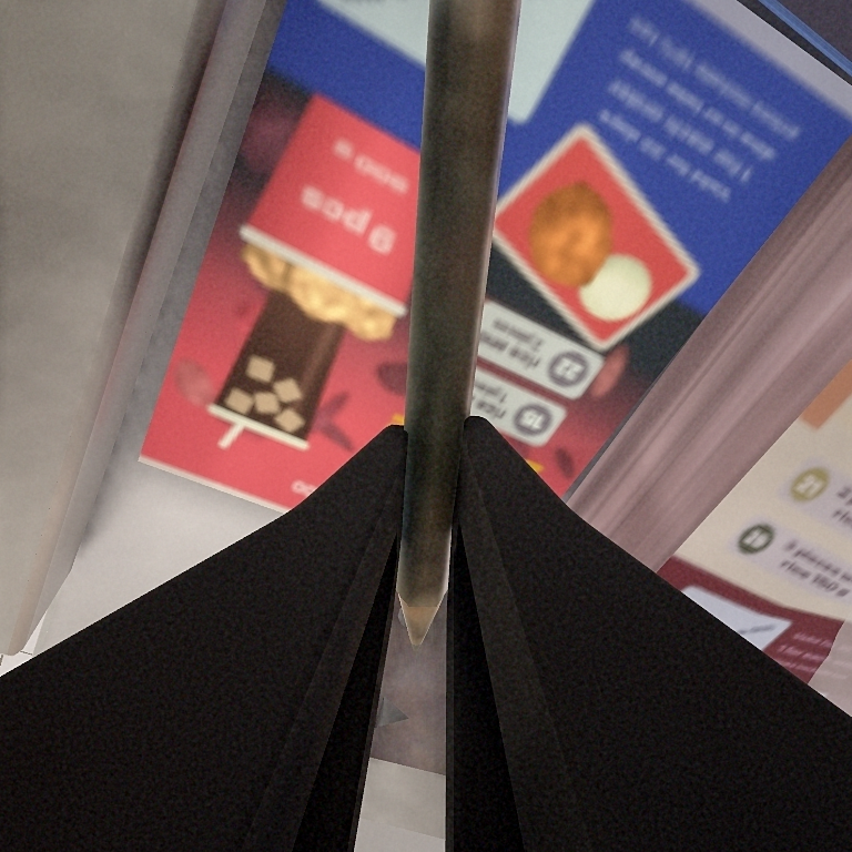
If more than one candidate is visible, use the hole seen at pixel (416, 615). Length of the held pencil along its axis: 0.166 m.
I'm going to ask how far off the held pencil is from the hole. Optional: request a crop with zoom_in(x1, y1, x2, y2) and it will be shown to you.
zoom_in(290, 500, 540, 750)
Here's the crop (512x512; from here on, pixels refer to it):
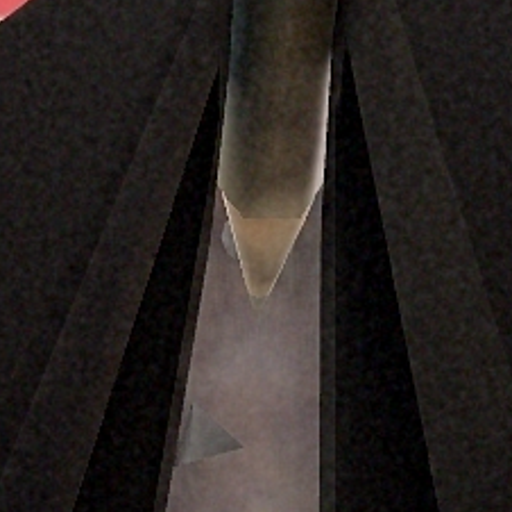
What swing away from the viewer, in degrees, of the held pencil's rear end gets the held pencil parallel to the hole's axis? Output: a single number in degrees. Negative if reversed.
-2
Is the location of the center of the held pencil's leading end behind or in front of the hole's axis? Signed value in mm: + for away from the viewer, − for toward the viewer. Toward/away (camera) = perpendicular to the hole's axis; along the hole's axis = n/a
-8.7
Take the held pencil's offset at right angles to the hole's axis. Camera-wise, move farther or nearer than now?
Farther
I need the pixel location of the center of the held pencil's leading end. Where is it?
(256, 319)
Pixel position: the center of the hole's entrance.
(258, 237)
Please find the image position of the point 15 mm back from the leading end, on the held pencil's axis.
(268, 190)
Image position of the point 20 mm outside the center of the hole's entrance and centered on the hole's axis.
(272, 70)
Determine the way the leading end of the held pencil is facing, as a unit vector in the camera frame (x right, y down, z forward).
[-0.07, 0.84, 0.53]
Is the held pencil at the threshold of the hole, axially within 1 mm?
yes
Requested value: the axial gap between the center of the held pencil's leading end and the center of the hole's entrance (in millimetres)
0.4
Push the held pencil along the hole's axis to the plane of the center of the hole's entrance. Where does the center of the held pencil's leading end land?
(255, 322)
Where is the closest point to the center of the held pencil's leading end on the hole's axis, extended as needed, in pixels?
(258, 234)
